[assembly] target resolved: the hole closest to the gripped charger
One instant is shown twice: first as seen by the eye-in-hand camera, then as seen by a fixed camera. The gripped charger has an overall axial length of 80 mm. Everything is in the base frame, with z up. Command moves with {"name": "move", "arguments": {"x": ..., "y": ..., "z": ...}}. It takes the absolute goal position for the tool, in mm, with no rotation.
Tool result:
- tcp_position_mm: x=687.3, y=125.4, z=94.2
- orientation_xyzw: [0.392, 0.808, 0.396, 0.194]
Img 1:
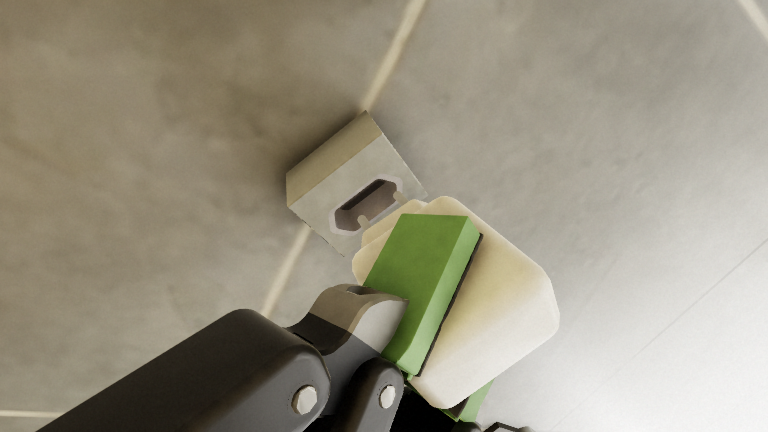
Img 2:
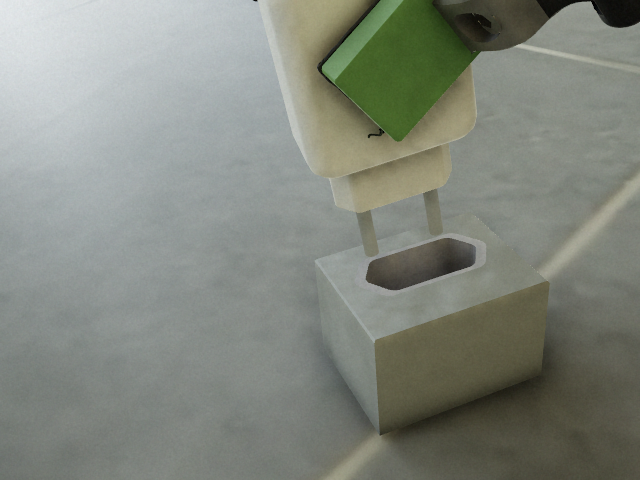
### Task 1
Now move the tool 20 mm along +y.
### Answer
{"name": "move", "arguments": {"x": 687.3, "y": 145.4, "z": 94.2}}
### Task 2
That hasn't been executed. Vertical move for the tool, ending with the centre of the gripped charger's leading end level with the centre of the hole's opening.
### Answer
{"name": "move", "arguments": {"x": 687.3, "y": 125.4, "z": 83.6}}
